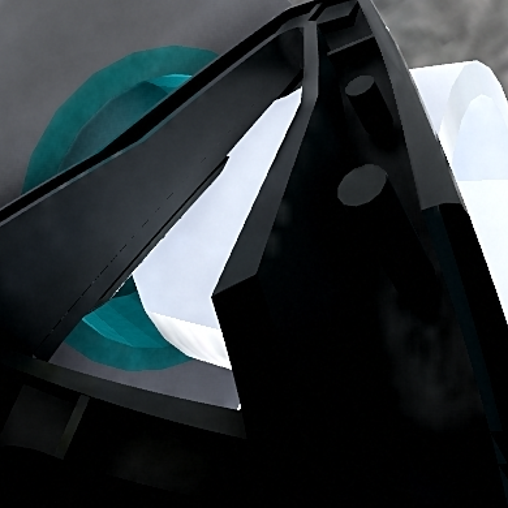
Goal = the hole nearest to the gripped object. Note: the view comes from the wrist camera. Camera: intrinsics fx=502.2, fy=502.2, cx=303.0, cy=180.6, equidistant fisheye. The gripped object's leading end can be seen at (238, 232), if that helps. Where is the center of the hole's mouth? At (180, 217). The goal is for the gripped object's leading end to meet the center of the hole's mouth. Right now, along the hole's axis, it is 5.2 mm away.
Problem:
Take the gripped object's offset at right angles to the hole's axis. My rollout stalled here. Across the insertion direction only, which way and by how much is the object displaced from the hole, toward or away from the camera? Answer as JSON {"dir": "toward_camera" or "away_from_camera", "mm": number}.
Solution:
{"dir": "away_from_camera", "mm": 8.3}

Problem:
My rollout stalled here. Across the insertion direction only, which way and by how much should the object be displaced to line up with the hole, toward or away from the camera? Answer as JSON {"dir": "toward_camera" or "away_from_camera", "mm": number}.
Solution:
{"dir": "toward_camera", "mm": 8.3}

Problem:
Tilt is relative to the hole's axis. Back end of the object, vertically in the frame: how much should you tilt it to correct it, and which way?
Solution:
12°, down

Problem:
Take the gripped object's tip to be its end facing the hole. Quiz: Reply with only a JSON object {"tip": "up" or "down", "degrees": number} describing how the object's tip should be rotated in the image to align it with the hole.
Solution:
{"tip": "up", "degrees": 12}

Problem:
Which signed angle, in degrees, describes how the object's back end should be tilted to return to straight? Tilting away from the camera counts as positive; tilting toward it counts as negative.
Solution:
-2°
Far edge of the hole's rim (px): (270, 250)
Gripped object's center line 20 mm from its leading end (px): (341, 238)
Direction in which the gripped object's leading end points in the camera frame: [-0.81, 0.03, 0.59]
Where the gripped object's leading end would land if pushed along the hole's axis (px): (218, 225)
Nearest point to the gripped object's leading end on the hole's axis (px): (199, 224)
